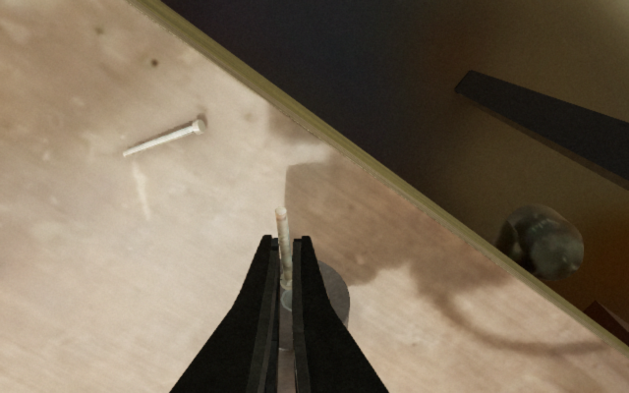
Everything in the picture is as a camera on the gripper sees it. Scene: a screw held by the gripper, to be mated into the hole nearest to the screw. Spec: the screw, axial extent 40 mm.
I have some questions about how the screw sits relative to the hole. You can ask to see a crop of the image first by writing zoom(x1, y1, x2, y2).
zoom(190, 210, 370, 390)
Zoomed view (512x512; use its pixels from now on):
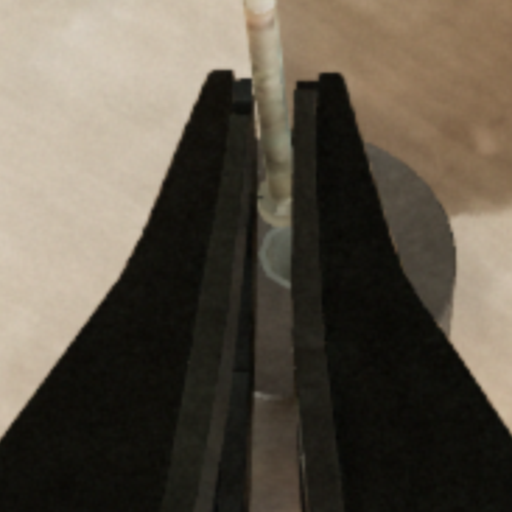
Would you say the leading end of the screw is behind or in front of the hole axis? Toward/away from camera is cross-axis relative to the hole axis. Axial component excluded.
in front
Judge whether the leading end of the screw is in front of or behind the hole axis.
in front
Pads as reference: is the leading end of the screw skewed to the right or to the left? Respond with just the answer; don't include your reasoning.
right
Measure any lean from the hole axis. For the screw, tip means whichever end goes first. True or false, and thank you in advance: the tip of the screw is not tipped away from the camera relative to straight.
False
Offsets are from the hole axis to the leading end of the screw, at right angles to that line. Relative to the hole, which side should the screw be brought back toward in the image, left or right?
Right
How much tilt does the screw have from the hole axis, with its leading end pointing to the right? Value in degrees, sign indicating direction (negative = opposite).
+1
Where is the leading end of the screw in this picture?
(284, 206)
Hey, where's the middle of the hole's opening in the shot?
(301, 253)
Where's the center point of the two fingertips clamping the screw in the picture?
(275, 102)
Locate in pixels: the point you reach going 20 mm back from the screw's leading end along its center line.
(272, 114)
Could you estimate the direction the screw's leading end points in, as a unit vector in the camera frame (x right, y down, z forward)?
[0.03, 0.67, 0.74]
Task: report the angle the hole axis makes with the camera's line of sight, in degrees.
32 degrees
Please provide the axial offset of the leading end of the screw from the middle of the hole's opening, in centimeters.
2.10 cm
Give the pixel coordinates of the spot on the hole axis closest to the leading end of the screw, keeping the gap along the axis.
(296, 165)
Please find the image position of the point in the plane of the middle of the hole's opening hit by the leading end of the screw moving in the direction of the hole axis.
(290, 293)
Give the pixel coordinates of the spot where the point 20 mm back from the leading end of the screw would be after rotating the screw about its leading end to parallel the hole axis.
(276, 109)
